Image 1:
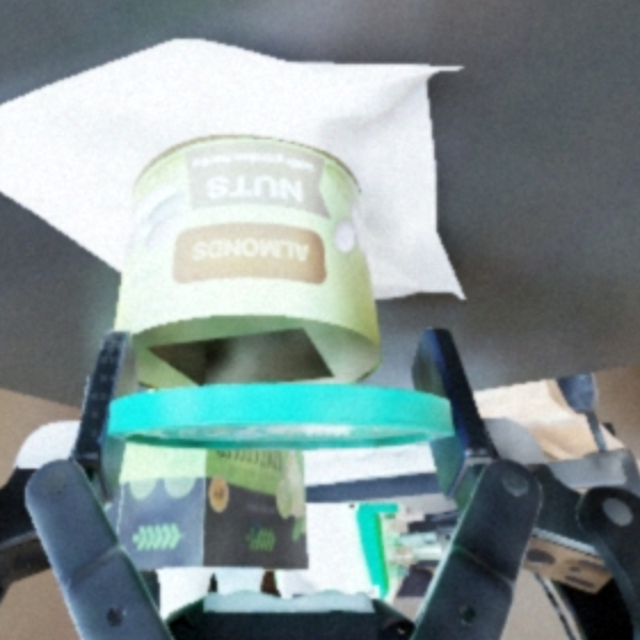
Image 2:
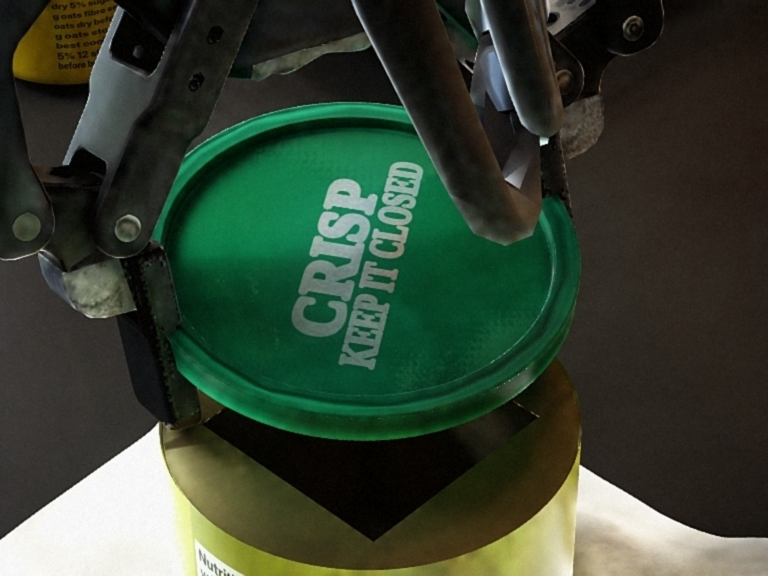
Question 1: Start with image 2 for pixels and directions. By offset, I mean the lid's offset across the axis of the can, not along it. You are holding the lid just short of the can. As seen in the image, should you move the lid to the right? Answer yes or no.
Yes
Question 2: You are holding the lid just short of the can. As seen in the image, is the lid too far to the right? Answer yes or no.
No
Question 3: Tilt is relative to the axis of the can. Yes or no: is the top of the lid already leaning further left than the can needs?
no
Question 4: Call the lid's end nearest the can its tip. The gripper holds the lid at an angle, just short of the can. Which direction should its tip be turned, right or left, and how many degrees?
Right, 2.9 degrees
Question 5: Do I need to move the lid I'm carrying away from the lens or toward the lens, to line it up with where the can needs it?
I need to move it toward the lens.
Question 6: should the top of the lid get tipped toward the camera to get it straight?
no
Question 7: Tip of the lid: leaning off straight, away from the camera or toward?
Away
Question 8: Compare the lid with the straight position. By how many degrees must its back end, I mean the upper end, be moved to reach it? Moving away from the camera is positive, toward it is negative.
+6.6°
